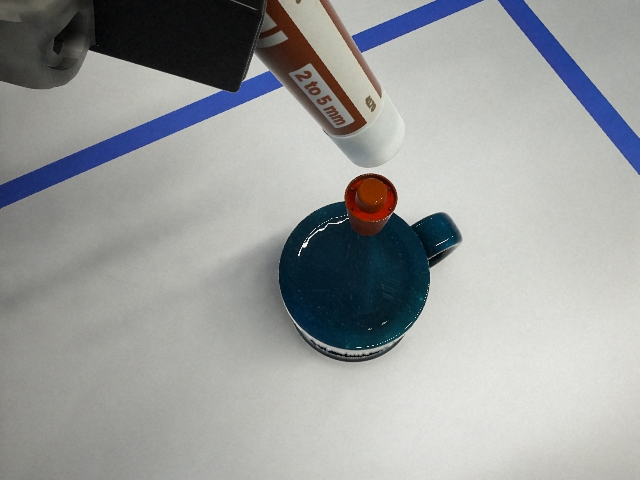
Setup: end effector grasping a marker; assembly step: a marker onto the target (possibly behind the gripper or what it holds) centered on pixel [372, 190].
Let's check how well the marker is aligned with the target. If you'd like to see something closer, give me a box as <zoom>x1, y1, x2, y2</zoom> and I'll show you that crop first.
<zoom>270, 40, 470, 240</zoom>
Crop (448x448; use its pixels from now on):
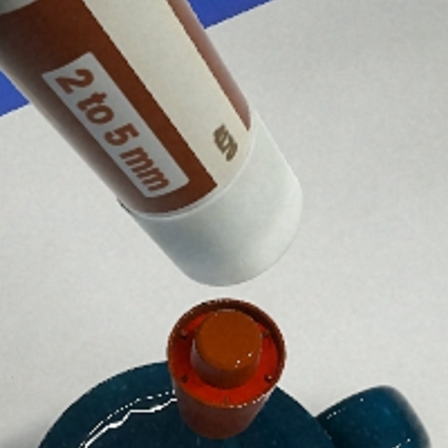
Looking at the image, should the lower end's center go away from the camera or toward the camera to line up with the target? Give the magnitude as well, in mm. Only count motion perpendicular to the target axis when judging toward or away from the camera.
Toward, 3.2 mm
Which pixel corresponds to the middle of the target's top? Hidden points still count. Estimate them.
[228, 337]
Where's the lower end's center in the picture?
[235, 223]
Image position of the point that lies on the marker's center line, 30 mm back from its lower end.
[121, 70]
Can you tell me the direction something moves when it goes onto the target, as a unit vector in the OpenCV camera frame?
[0.04, 0.31, 0.95]
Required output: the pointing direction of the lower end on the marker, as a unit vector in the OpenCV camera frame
[0.49, 0.31, 0.81]
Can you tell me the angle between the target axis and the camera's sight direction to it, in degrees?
25°
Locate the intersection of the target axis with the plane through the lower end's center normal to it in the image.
[245, 246]
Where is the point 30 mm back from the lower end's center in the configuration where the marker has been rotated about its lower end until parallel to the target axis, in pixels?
[262, 55]
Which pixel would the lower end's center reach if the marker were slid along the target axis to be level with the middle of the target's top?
[220, 316]
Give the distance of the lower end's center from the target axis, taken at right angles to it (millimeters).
3.6 mm
